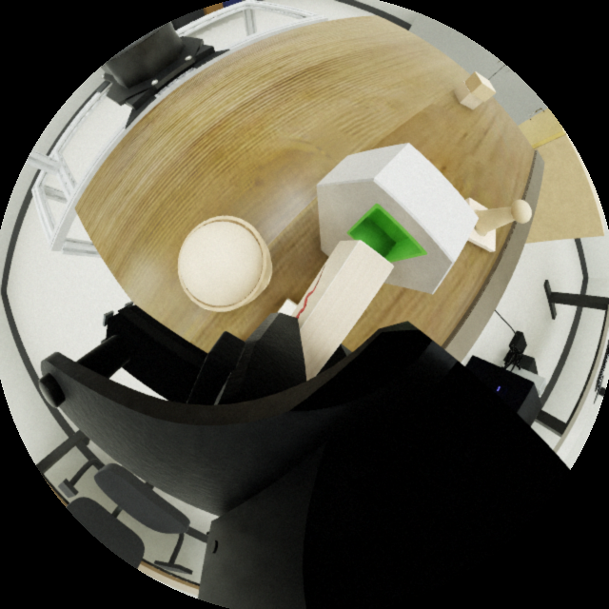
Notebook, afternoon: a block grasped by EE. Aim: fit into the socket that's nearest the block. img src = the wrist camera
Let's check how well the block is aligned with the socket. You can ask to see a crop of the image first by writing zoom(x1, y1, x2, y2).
zoom(200, 130, 460, 390)
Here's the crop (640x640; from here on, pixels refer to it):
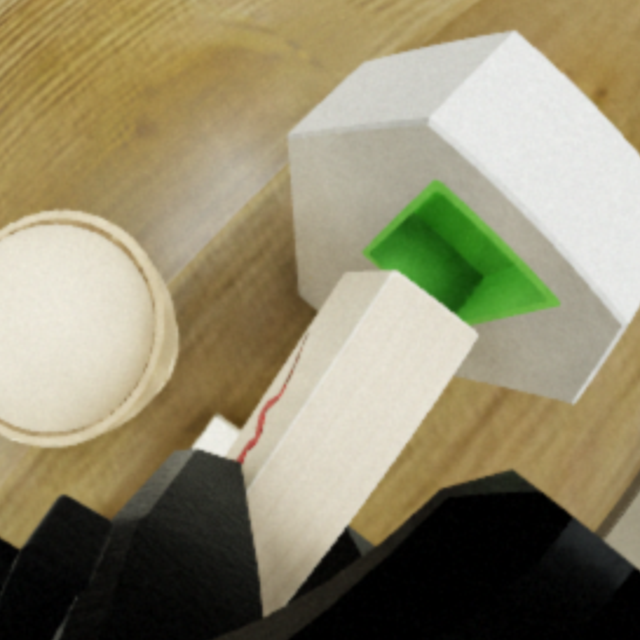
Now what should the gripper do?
Tilt the block's tail end 6° left and 10° toward the camera, pivoting on its leading end. Roll it 7° counterclockwise, as seen from its tail end. Shift the block 2 mm right and 5 mm toward the camera. Then push it straight in.
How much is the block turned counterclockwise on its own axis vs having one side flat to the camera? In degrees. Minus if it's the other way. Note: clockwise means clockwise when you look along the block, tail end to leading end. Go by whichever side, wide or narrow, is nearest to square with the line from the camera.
-16
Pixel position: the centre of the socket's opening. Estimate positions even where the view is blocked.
(443, 271)
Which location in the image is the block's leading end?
(404, 296)
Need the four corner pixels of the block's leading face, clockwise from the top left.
(345, 270), (394, 268), (481, 334), (410, 316)
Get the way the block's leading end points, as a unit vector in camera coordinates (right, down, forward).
[0.54, -0.82, -0.21]
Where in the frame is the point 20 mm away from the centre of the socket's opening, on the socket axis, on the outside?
(362, 371)
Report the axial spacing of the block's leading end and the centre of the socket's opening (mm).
6
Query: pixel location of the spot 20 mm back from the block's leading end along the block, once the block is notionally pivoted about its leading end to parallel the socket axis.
(323, 394)
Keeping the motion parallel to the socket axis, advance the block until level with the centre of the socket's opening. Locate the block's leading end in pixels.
(425, 271)
